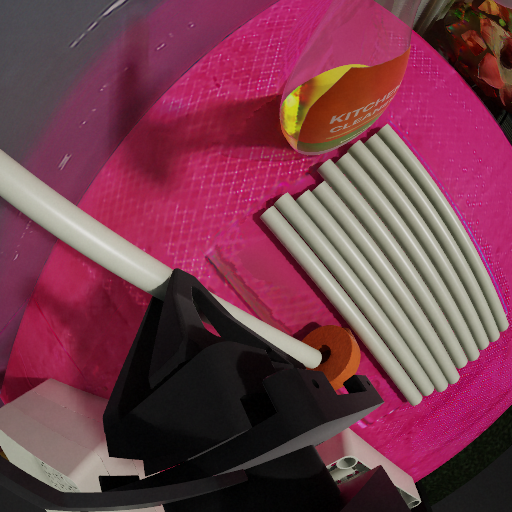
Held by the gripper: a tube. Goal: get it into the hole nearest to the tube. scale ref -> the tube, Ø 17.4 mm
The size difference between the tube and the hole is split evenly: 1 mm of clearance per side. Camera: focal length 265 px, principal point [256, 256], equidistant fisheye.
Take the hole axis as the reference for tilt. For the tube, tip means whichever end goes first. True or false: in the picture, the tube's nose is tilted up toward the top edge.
True
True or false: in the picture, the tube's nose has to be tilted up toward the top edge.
False
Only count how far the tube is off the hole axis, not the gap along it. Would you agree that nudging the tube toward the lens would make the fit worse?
Yes
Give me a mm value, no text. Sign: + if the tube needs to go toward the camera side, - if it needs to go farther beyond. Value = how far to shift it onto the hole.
-3.4
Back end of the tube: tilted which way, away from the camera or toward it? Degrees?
Toward the camera, 5°
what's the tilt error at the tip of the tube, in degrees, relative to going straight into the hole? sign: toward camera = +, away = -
-5°
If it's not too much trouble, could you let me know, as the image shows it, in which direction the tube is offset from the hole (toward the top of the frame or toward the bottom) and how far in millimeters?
Toward the bottom of the frame, 7.7 mm
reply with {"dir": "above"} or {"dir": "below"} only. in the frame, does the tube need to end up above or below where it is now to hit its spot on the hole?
{"dir": "above"}
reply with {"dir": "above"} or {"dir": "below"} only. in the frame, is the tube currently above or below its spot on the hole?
{"dir": "below"}
